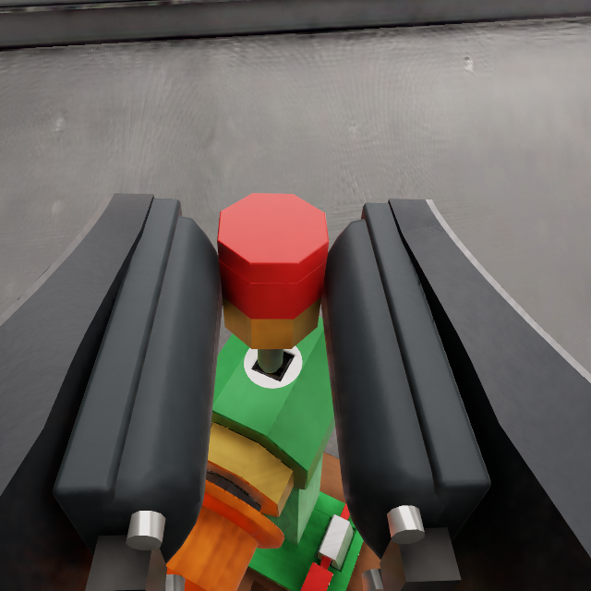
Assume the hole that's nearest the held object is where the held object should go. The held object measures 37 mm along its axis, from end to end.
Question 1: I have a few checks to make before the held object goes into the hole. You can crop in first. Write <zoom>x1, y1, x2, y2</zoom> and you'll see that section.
<zoom>180, 270, 390, 480</zoom>
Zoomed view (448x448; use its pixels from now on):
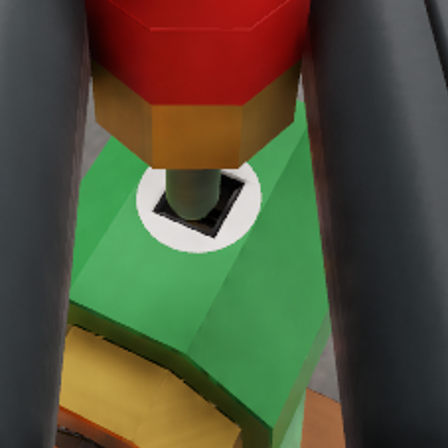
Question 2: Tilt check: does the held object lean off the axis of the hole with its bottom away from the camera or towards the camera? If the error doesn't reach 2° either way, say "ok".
Towards
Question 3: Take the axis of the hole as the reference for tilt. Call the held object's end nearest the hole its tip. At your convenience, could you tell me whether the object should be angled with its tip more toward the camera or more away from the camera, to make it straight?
Away
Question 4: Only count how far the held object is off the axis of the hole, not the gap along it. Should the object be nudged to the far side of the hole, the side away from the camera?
Yes
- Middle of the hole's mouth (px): [199, 196]
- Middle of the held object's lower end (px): [192, 205]
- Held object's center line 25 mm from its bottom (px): [196, 25]
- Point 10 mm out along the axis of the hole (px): [195, 144]
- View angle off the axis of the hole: 30.2°
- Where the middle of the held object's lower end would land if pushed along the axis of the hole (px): [195, 243]
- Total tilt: 5.1°
